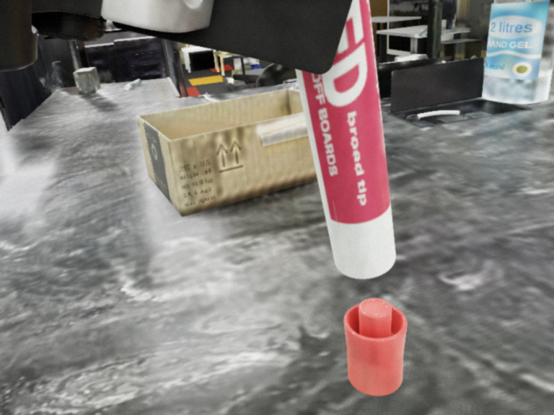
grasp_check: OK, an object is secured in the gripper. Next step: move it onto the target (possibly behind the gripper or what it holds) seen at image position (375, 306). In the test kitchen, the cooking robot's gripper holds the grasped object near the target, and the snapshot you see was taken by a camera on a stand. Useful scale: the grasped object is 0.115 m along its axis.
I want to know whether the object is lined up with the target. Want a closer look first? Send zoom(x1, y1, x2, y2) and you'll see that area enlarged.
zoom(310, 120, 540, 350)
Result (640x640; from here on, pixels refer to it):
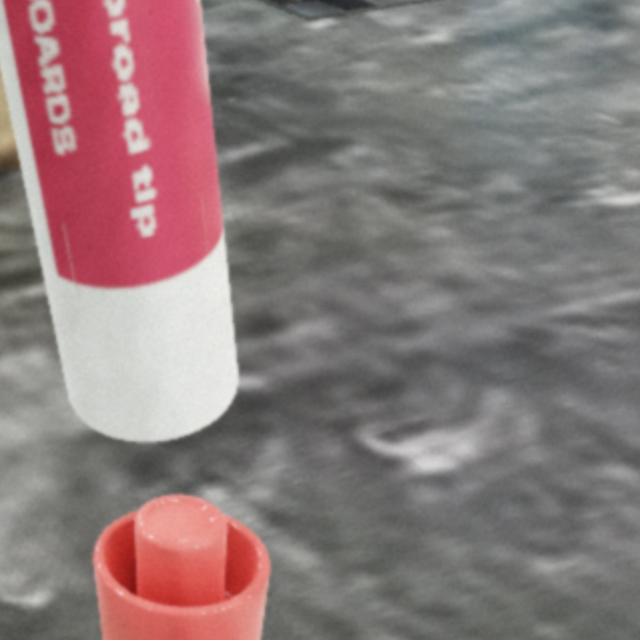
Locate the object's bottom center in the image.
[152, 387]
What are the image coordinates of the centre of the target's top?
[180, 519]
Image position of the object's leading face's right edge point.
[238, 382]
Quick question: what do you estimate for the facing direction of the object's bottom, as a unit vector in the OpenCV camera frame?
[0.22, 0.81, 0.54]
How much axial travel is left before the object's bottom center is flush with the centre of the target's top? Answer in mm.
16.9 mm
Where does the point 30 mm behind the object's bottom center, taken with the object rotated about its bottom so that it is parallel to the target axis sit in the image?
[150, 104]
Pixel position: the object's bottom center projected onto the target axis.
[181, 382]
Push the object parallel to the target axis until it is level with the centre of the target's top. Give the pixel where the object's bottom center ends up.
[153, 524]
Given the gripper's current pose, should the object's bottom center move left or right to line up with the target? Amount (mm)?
right, 2.8 mm
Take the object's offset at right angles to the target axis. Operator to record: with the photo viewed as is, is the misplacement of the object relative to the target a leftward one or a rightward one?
Leftward
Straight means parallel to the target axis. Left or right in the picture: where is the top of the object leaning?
Left
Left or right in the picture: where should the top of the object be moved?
Right
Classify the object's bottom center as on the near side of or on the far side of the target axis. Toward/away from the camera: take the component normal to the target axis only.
near side
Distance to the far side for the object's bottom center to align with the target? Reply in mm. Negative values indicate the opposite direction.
1.1
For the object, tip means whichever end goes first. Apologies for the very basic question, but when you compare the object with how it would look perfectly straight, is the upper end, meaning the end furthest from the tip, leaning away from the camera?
No
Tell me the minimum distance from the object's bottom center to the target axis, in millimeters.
3.0 mm
